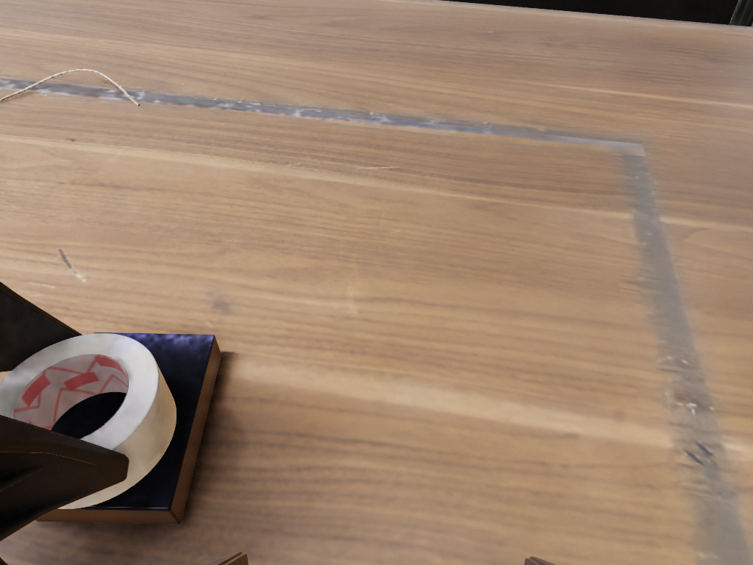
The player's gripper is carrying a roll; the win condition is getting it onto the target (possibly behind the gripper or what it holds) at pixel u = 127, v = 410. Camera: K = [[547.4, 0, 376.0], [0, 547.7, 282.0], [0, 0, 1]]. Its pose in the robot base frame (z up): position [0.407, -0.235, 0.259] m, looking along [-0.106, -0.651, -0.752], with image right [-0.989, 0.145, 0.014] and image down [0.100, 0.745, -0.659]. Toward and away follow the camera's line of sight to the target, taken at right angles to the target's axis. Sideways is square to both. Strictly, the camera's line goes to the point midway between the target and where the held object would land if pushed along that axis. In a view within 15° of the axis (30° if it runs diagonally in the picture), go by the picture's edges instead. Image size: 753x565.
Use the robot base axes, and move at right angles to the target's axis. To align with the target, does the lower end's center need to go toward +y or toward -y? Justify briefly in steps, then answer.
Move to the right ≈ 14.7 mm, along [-0.80, -0.60, 0.00]
Move further from the camera ≈ 12.9 mm, along [0.60, -0.80, 0.00]
y: 14.7 × -0.6 + 12.9 × -0.8 = -19.1 mm
=> -y
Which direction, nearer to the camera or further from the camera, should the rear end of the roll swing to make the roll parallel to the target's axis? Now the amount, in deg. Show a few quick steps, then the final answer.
If it were straight, the roll would be seen about 36° from end-on
It's seen about 40° from end-on
Its rear end leans 40 - 36 = 4° further from the camera, so its lower end points nearer to the camera
=> nearer, 4°
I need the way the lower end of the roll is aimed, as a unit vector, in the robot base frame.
[-0.01, 0.08, -1.00]
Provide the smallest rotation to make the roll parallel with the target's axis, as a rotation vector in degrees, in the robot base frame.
[-5, -1, 0]
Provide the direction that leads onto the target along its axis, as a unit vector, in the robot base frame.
[0.00, 0.00, -1.00]
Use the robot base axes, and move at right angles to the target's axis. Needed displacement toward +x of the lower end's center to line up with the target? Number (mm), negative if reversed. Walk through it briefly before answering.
Move to the right ≈ 14.7 mm, along [-0.80, -0.60, 0.00]
Move further from the camera ≈ 12.9 mm, along [0.60, -0.80, 0.00]
x: 14.7 × -0.8 + 12.9 × 0.6 = -4.0 mm
=> -4.0
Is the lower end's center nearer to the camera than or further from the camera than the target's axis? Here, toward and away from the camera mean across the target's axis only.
nearer
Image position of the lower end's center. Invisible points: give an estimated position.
[98, 433]
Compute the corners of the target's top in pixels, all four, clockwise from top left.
[92, 331], [215, 333], [170, 511], [15, 508]
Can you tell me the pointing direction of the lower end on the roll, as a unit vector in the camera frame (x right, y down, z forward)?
[0.01, 0.72, 0.70]
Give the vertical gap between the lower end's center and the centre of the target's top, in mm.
16.5 mm
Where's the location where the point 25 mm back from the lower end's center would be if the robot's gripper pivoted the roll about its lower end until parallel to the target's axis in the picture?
[75, 404]
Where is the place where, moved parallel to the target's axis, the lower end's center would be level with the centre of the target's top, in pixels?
[111, 449]
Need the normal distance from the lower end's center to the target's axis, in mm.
19.6 mm
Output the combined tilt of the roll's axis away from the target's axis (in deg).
5°
